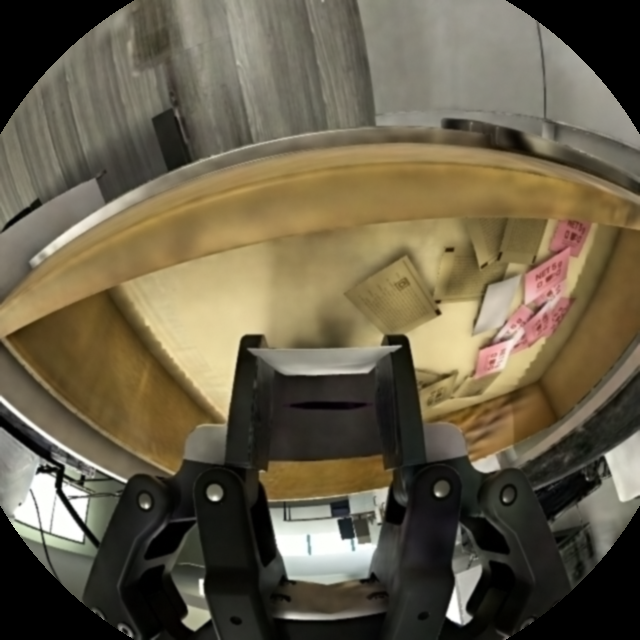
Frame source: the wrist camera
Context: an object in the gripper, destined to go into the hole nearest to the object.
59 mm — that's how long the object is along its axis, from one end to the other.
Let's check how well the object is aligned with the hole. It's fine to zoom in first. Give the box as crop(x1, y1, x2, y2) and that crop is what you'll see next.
crop(230, 240, 470, 480)
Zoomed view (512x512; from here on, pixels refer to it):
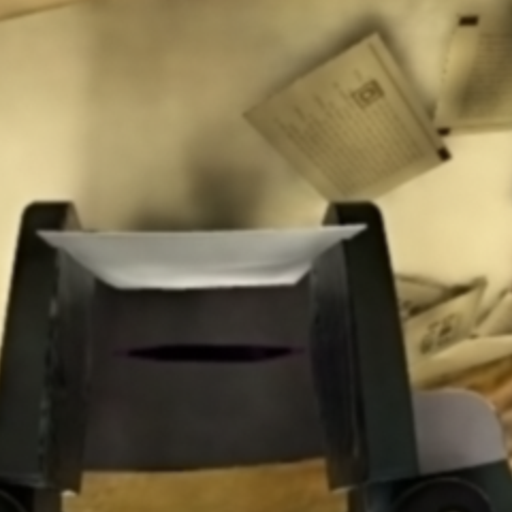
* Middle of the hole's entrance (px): (213, 353)
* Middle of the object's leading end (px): (207, 286)
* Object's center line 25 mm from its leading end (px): (204, 271)
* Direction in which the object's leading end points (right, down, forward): [0.05, 0.31, 0.95]
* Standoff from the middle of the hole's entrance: 10 mm
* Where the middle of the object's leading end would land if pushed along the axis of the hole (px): (197, 297)
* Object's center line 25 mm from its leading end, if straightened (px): (242, 250)
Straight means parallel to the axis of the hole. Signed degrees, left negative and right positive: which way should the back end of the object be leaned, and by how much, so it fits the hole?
+15°
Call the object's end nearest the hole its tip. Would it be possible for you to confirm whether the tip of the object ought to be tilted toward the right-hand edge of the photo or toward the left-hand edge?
It ought to be tilted toward the left-hand edge.
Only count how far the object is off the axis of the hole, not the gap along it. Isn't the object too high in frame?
Yes
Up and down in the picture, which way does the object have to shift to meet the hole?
Down
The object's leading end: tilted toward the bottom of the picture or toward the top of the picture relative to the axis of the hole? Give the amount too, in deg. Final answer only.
9° up
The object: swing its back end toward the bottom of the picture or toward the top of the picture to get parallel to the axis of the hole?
Up
